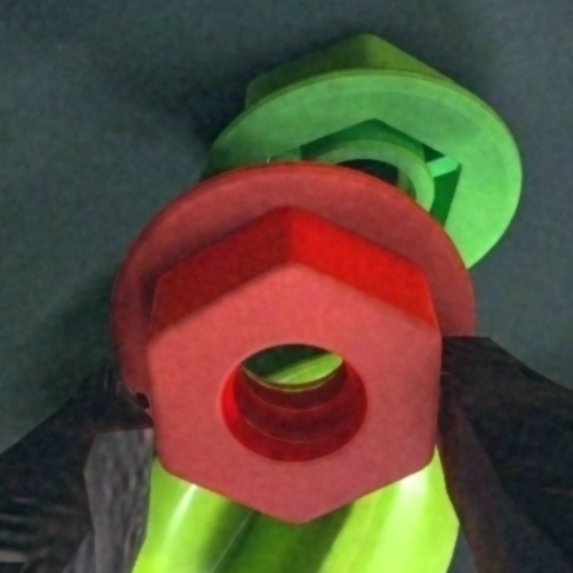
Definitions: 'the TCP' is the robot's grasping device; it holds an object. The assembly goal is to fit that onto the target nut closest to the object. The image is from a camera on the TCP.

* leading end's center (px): (290, 323)
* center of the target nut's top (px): (358, 210)
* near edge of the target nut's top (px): (352, 78)
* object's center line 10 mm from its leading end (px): (293, 384)
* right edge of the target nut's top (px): (524, 194)
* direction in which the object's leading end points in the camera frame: [0.03, -0.48, 0.88]
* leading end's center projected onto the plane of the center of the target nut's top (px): (285, 214)
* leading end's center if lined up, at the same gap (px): (371, 319)
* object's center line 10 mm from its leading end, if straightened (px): (295, 411)
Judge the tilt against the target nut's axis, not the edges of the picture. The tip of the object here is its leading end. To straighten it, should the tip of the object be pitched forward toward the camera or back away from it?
The tip should be pitched forward toward the camera.
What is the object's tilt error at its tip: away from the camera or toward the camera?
The tip is off by 20° away from the camera.
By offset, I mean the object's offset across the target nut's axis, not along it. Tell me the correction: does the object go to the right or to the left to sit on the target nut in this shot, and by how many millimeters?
To the right, 8 millimeters
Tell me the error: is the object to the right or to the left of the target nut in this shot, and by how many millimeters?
To the left, 8 millimeters
